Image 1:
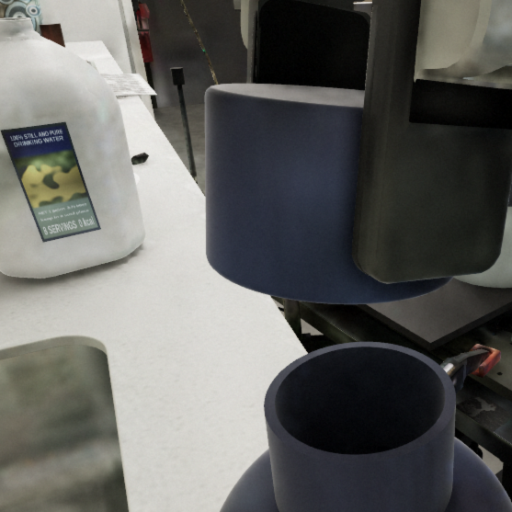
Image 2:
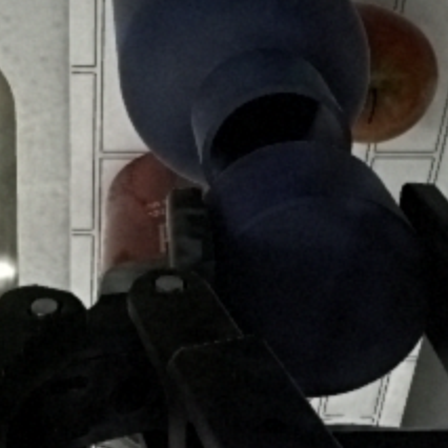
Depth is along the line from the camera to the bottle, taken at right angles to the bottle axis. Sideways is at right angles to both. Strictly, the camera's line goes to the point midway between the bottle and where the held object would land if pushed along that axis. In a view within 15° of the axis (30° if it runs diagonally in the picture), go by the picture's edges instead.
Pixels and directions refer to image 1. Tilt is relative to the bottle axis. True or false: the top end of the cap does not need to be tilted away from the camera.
True
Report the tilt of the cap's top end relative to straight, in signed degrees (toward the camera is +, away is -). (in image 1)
-7°
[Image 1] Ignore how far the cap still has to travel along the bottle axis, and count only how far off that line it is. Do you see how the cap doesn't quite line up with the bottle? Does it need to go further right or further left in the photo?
It needs to go further right.
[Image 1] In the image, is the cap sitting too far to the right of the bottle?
No
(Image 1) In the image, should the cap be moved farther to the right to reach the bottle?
Yes
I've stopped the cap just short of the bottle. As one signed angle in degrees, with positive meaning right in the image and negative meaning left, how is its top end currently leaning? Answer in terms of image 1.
6°
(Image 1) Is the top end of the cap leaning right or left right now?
Right
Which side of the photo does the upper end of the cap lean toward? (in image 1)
The right.
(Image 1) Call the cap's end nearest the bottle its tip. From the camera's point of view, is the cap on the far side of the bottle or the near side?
The far side
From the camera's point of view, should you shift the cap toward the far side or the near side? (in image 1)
The near side
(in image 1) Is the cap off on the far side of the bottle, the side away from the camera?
Yes
